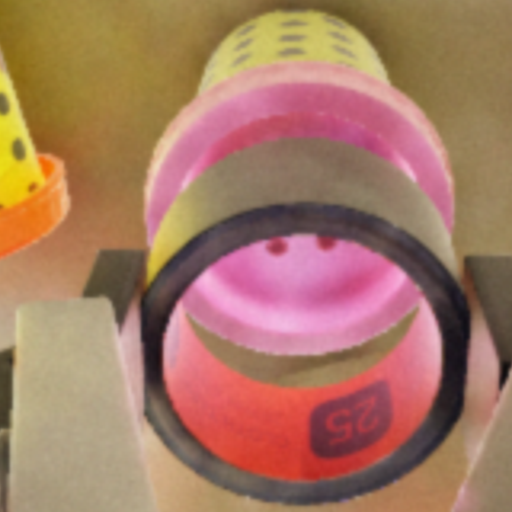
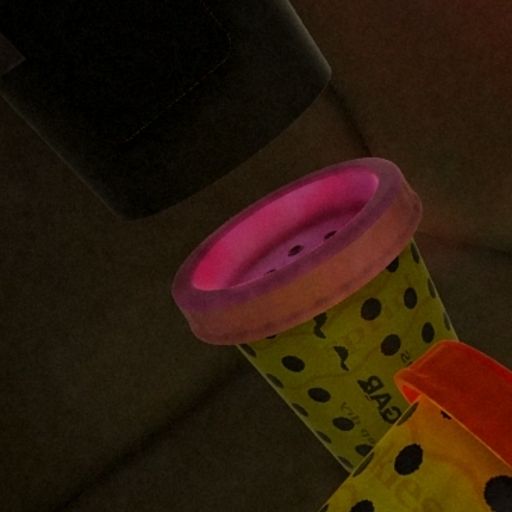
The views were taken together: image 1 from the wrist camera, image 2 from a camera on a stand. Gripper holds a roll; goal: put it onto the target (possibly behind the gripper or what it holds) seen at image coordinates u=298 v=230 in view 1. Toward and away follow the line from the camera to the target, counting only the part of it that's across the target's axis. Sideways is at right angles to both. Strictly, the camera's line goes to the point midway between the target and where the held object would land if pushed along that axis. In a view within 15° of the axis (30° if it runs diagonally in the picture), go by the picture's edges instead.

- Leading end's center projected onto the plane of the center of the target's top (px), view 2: [279, 225]
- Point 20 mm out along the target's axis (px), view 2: [221, 127]
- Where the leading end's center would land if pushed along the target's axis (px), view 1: [298, 226]

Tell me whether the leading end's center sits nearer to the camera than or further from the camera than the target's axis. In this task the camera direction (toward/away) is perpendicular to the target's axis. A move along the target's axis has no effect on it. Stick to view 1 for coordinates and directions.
Nearer

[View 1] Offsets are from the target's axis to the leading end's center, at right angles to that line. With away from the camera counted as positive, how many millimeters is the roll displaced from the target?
-1 mm
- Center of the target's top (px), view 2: [282, 223]

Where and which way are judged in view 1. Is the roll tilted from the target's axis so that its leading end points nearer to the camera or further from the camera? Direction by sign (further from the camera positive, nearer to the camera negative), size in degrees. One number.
+5

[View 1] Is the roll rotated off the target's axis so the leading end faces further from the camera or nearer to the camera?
Further
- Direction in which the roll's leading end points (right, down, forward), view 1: [0.08, -0.46, 0.88]
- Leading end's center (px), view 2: [224, 141]
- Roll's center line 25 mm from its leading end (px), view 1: [300, 360]
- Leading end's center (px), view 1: [300, 281]
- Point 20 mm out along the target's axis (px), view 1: [300, 293]
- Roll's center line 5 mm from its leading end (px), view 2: [205, 116]
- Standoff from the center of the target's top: 0.018 m
